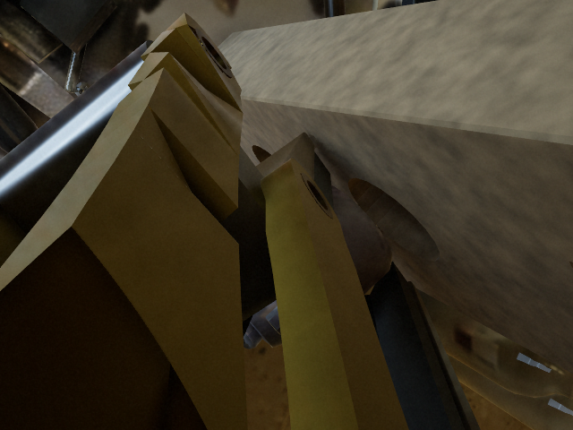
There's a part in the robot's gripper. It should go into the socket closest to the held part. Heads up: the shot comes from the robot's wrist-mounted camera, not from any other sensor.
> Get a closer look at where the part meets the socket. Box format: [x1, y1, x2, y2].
[270, 70, 490, 290]
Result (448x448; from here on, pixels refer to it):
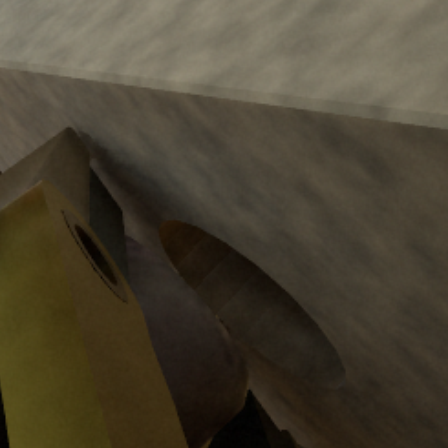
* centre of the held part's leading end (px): [171, 311]
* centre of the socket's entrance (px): [248, 305]
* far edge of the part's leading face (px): [153, 332]
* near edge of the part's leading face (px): [192, 284]
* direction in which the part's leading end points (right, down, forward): [0.74, -0.65, 0.19]
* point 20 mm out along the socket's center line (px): [138, 423]
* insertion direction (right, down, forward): [0.69, -0.71, 0.15]
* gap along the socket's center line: 7 mm
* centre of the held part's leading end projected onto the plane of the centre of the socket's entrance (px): [210, 269]
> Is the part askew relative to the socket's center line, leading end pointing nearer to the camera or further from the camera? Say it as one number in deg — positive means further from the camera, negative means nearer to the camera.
+3
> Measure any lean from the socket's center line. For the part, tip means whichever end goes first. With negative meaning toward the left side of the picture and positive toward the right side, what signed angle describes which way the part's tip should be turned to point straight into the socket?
-4°
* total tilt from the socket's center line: 5°
